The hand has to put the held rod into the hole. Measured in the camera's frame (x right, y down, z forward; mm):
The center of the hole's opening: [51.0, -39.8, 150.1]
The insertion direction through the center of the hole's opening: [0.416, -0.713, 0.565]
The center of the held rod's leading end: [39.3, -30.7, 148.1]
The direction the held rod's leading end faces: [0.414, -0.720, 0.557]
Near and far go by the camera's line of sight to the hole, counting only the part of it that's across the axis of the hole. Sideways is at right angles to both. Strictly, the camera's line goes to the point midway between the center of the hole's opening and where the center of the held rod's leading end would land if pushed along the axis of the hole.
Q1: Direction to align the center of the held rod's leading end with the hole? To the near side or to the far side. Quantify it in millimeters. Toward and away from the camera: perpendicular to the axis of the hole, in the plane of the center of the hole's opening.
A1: Near side, 4.7 mm
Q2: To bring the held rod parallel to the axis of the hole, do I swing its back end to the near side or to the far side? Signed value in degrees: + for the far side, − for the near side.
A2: -1
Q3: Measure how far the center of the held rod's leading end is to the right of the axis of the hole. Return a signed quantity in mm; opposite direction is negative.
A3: -6.8
